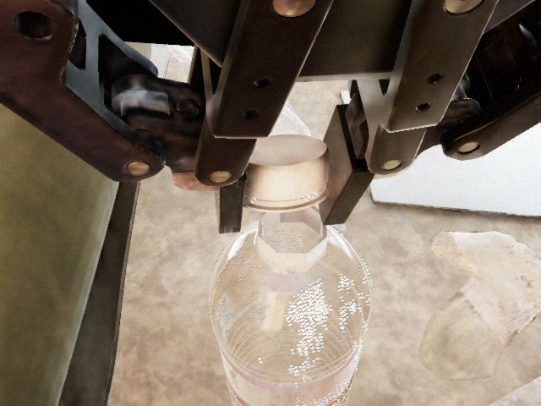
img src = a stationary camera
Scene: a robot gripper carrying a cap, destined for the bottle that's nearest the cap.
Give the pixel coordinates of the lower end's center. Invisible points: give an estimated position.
(282, 191)
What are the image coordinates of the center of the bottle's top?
(292, 225)
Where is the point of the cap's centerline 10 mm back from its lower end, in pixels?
(280, 161)
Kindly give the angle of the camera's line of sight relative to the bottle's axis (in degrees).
37.6°
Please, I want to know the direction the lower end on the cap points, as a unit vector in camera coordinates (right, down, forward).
[0.06, 0.89, 0.45]
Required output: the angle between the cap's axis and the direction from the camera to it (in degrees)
64.7°
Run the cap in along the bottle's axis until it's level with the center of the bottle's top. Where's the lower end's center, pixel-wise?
(281, 227)
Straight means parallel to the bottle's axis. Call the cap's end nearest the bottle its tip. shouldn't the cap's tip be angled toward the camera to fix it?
no
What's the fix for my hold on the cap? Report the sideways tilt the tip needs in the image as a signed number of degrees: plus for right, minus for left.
-4.4°
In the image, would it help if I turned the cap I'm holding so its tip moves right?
No
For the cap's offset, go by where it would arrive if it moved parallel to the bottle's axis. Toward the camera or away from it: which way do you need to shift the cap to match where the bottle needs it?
Away
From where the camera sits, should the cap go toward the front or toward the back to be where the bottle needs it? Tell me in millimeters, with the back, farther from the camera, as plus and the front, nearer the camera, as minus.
+1 mm
